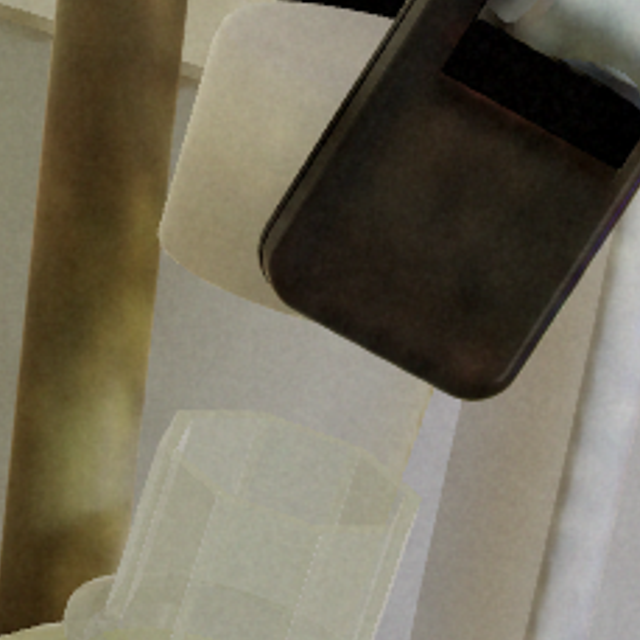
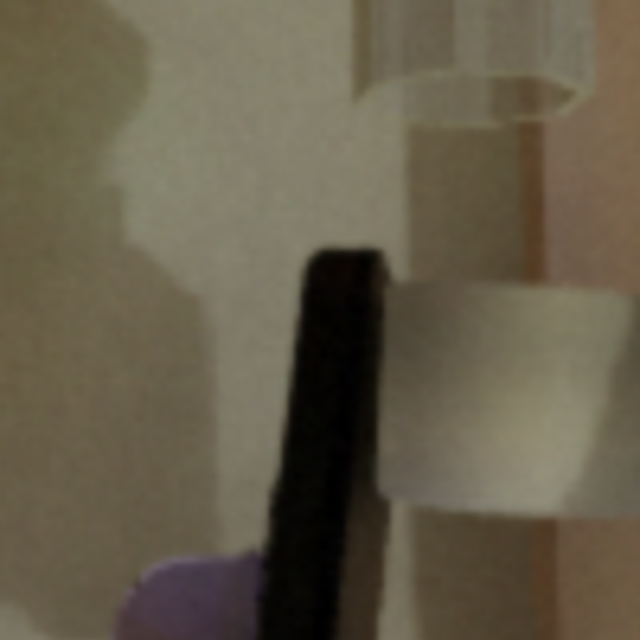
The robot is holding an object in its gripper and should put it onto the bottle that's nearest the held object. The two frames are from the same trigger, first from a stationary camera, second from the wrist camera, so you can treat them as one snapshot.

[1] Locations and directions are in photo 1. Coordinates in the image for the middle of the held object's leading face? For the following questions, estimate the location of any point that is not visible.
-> (328, 280)

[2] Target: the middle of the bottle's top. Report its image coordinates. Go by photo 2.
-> (474, 99)

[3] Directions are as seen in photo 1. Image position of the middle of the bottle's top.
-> (291, 471)

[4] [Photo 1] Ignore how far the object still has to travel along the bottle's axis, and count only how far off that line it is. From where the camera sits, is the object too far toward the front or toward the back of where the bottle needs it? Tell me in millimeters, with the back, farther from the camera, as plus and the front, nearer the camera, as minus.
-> -5 mm

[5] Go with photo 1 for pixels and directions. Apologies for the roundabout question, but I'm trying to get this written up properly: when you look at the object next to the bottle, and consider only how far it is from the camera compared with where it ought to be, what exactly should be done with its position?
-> Move it farther from the camera

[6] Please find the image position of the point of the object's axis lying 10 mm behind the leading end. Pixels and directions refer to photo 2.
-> (522, 403)

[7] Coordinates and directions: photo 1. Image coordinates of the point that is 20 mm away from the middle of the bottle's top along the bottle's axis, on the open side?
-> (364, 249)

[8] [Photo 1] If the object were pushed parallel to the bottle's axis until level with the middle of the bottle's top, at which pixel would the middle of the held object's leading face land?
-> (260, 485)

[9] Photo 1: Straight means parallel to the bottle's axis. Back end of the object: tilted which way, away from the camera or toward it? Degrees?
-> Away from the camera, 5°

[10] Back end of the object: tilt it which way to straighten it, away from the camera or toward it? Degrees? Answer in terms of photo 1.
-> Toward the camera, 5°

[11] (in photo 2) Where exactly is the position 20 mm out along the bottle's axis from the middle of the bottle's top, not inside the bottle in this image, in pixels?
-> (479, 312)

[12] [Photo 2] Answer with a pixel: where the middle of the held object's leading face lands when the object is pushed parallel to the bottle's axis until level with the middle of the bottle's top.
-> (522, 106)

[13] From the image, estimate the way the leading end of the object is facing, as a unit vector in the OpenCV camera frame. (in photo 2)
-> [0.06, -0.99, 0.14]

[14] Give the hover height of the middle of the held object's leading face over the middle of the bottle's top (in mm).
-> 18

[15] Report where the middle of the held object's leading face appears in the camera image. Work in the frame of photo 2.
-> (528, 296)

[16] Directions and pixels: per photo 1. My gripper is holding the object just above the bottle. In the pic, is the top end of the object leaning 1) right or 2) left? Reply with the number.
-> 2

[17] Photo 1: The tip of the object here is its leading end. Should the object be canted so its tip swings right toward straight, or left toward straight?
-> Left

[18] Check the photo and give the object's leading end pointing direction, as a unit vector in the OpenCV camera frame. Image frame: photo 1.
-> [-0.23, 0.94, 0.26]

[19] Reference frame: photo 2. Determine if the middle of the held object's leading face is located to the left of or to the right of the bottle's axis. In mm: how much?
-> 5 mm right

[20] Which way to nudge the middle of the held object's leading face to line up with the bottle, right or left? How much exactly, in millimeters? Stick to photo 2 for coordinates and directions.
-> 5 mm left
